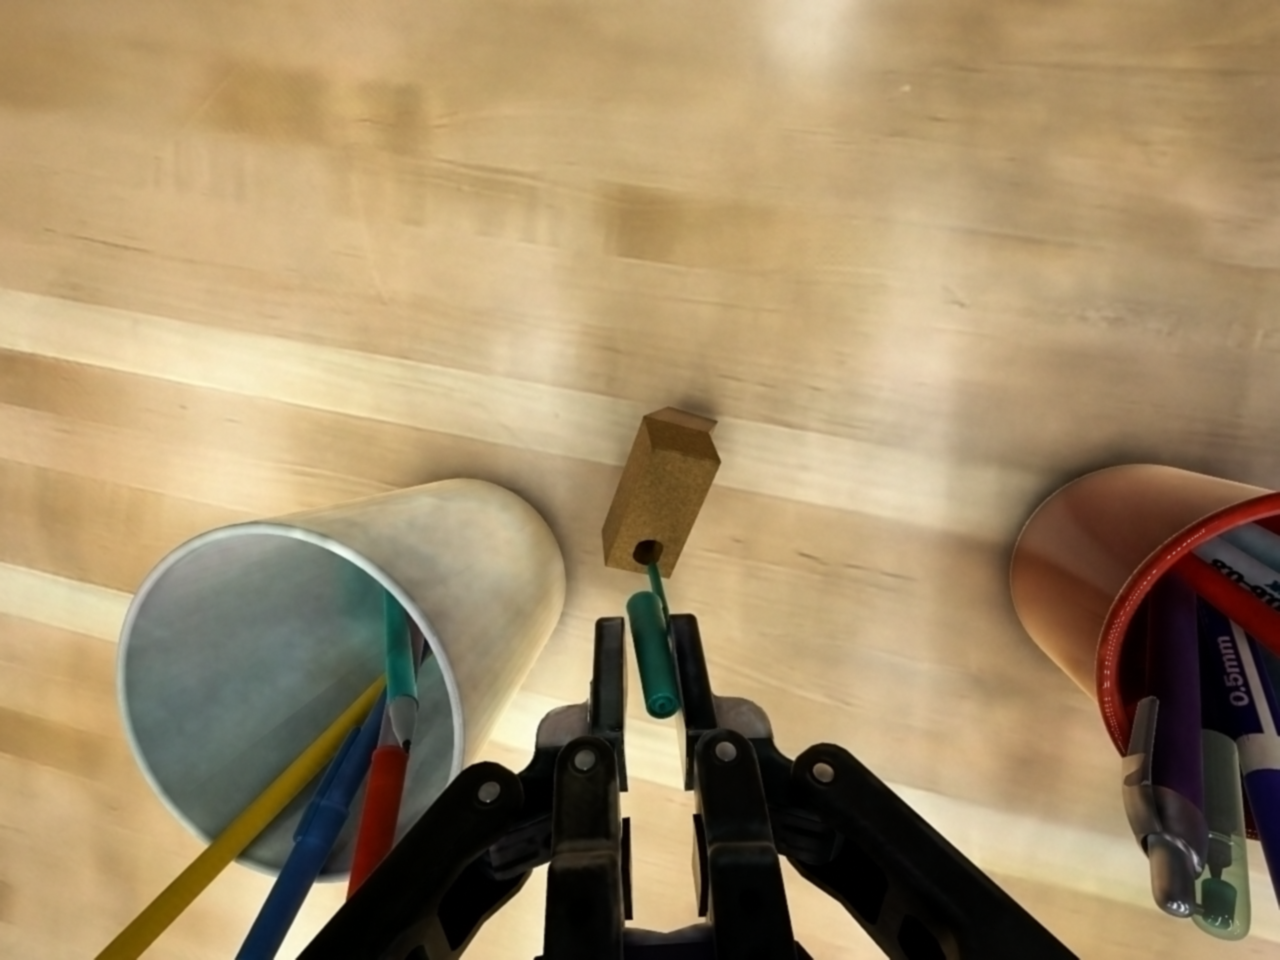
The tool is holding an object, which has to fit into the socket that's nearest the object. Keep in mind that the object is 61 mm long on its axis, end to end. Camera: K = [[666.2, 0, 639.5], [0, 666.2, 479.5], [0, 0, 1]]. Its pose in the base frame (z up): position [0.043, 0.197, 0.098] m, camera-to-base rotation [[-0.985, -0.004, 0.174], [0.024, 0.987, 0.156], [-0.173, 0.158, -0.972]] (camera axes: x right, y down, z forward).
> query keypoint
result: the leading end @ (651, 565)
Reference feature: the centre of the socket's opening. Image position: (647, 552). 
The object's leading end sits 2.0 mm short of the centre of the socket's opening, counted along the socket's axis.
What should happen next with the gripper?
Tilt the object's back end 7° away from the viewer, pivoting on its leading end. Shift the object 4 mm toward the viewer. Then push it straight in.
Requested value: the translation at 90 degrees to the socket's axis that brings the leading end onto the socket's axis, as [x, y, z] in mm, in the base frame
[0.6, -3.4, 1.6]
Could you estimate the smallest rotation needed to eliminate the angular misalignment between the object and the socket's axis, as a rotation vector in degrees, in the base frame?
[-7, -1, -2]
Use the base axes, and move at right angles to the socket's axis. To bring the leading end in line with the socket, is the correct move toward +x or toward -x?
+x
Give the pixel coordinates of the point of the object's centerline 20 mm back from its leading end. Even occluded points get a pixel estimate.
(659, 603)
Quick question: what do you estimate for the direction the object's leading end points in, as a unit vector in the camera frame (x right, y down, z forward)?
[-0.09, -0.41, 0.91]
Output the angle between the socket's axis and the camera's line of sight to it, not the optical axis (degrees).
38°
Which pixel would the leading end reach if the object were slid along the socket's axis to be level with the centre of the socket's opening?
(650, 561)
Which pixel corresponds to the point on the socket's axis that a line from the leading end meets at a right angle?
(648, 556)
